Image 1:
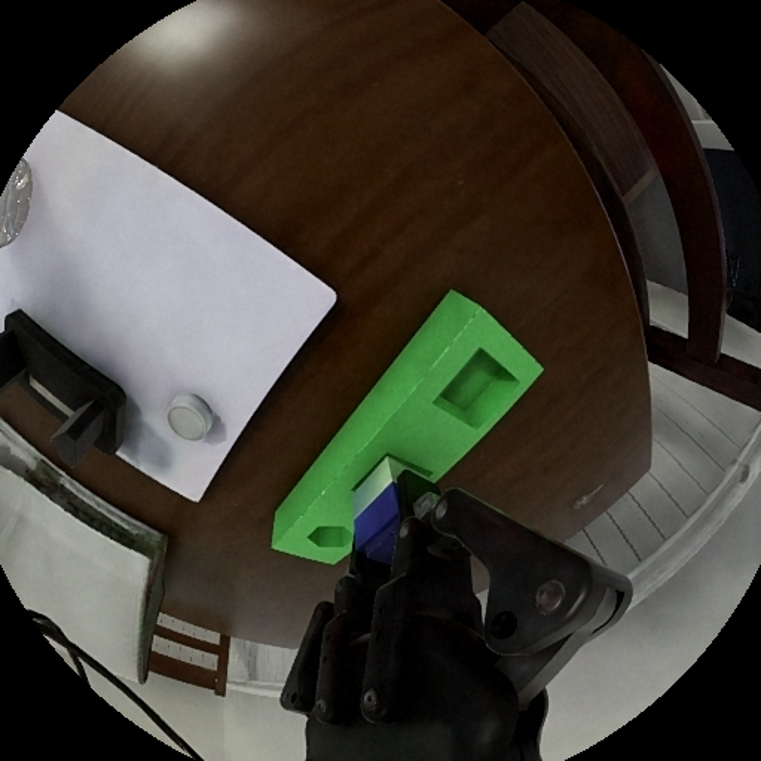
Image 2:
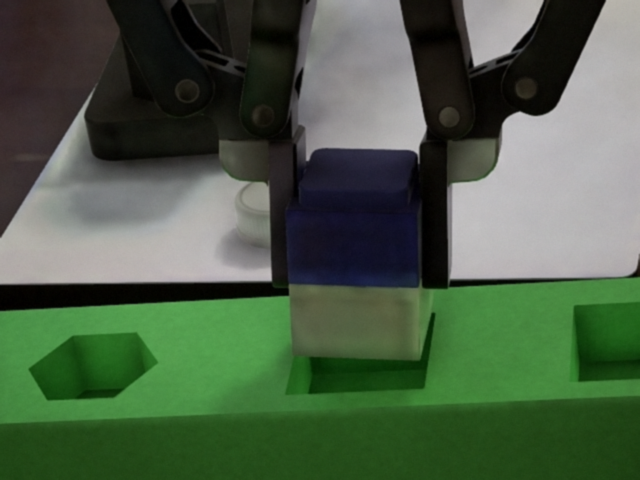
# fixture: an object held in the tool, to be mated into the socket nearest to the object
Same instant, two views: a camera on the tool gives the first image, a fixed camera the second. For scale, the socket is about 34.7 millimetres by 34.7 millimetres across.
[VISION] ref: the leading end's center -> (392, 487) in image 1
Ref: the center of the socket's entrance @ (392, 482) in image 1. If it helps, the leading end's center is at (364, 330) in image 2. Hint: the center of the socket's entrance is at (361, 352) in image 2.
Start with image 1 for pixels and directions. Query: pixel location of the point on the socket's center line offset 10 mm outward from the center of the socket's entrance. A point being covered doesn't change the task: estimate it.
(395, 495)
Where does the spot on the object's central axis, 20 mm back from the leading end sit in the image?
(397, 513)
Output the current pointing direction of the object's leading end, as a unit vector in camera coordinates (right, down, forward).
[-0.10, -0.36, 0.93]
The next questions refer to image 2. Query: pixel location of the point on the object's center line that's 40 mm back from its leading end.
(359, 183)
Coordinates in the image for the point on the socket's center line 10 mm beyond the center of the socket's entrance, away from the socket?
(356, 319)
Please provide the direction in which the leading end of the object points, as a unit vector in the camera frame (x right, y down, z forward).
[0.04, 0.91, 0.41]
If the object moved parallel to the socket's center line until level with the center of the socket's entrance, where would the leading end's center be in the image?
(367, 348)
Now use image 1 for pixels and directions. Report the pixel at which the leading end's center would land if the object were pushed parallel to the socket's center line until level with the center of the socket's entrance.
(390, 479)
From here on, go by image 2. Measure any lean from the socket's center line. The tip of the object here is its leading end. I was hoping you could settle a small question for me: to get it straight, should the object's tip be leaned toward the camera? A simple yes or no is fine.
No
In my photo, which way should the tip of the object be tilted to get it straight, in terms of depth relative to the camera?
Away from the camera
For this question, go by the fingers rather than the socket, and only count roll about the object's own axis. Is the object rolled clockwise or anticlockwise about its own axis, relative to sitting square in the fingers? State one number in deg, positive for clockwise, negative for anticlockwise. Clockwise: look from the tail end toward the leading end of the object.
2
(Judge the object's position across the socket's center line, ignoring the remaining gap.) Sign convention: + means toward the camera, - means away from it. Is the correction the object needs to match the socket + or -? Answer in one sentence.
The correction is +.
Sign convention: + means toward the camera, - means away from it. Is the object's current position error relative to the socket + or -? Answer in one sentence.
The error is -.
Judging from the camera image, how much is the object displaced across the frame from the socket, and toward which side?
1.5 mm toward the right
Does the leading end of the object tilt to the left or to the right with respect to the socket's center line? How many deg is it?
Left, 6°
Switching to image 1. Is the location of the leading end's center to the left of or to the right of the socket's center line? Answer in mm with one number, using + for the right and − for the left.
-0.6
